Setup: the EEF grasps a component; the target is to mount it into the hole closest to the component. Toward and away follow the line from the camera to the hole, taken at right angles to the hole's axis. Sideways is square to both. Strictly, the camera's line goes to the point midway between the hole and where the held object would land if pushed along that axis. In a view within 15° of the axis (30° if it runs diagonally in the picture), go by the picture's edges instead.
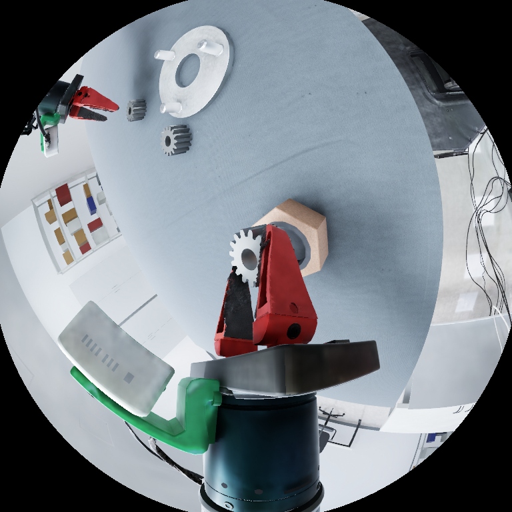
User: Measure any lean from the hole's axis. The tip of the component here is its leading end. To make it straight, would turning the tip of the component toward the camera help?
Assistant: Yes

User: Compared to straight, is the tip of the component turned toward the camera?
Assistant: No

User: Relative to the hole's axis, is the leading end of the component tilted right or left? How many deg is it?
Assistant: right, 15°

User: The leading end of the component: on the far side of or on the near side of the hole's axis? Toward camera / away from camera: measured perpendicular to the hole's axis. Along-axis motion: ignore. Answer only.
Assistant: near side

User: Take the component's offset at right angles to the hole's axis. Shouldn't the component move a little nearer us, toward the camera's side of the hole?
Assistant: No
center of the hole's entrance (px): (283, 248)
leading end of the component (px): (271, 250)
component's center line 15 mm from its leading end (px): (259, 255)
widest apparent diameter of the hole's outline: 48 px
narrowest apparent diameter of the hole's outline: 36 px
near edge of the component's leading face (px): (287, 233)
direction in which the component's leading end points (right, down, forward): [0.67, -0.26, 0.69]
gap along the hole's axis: 26.8 mm
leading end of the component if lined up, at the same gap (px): (269, 263)
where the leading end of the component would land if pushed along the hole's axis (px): (286, 236)
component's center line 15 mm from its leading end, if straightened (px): (261, 260)
